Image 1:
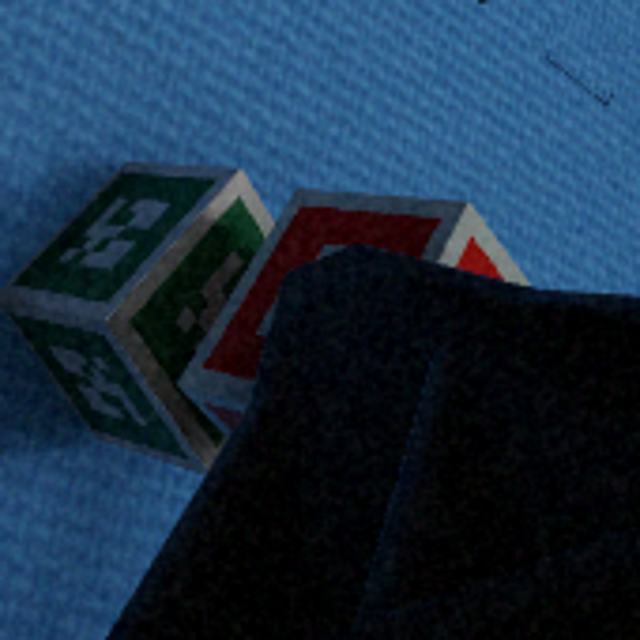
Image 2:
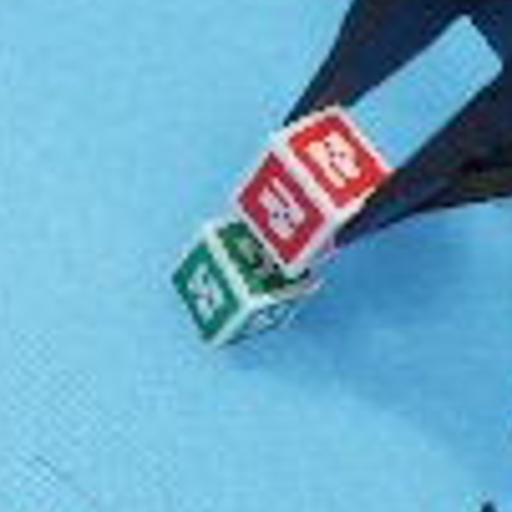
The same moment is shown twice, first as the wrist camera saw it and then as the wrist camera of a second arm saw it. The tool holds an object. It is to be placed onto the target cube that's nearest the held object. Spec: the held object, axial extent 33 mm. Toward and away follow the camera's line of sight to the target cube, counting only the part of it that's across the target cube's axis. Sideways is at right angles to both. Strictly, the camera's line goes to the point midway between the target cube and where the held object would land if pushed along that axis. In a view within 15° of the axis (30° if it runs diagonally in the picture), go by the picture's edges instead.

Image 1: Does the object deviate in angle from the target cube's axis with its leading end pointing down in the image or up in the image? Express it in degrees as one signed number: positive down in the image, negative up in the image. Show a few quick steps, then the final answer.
Leading end at (301, 349)
10 mm back along its center line: (350, 359)
If it were straight, that would be at (350, 359)
The difference has a component of 0.2 px down in the image
At about 7.63 px/mm, that's 0.2 / 7.63 = 0.0 mm
Its rear end leans asin(0.0 / 10) = 0° that way
Answer: 0
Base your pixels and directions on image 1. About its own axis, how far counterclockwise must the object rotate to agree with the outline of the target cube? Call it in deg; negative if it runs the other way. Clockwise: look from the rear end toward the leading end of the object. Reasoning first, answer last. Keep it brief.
Across its leading end, its midline runs from (243, 453) to (353, 255)
Matched to the target cube, that would run from (233, 441) to (361, 267)
So it's rolled about 9° counterclockwise
Answer: -9
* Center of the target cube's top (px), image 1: (228, 318)
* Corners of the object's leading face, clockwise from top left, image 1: (296, 186), (406, 319), (306, 516), (174, 384)
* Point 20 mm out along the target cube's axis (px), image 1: (317, 335)
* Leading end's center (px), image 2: (290, 219)
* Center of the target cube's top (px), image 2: (263, 253)
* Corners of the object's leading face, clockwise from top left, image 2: (225, 198), (290, 162), (352, 240), (289, 280)
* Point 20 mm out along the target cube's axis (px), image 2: (290, 219)
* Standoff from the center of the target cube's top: 17.8 mm
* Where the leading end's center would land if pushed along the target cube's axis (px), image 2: (266, 249)
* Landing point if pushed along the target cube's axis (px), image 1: (222, 333)
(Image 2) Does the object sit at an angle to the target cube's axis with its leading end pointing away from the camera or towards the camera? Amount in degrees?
0°
